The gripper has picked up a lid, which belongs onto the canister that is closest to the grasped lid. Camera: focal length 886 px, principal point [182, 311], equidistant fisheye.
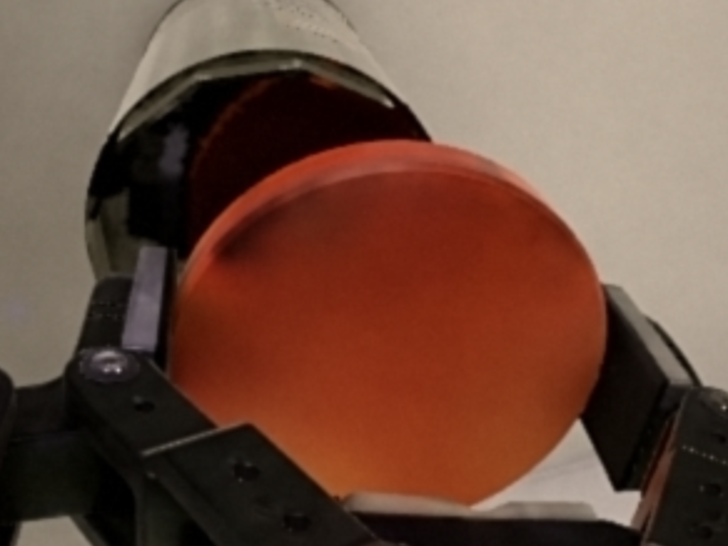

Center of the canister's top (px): [271, 250]
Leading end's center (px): [383, 340]
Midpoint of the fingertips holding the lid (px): [372, 289]
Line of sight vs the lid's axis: 36°
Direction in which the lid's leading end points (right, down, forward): [0.05, -0.55, 0.84]
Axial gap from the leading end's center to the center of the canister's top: 16.2 mm
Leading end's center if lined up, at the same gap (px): [275, 289]
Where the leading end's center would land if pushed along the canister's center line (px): [371, 298]

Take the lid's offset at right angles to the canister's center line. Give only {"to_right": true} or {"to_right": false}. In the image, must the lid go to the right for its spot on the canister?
{"to_right": false}

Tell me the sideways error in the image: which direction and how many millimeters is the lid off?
Right, 16.8 mm

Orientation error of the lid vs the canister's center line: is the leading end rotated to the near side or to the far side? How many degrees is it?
5° to the near side

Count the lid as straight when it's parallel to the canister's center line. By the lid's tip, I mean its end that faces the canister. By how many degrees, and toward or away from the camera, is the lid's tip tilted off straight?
5 degrees, toward the camera.

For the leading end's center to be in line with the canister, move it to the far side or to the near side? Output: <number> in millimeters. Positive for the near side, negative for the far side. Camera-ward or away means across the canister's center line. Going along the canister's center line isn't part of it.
14.2

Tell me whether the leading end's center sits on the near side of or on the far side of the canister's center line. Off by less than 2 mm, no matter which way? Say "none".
Far side
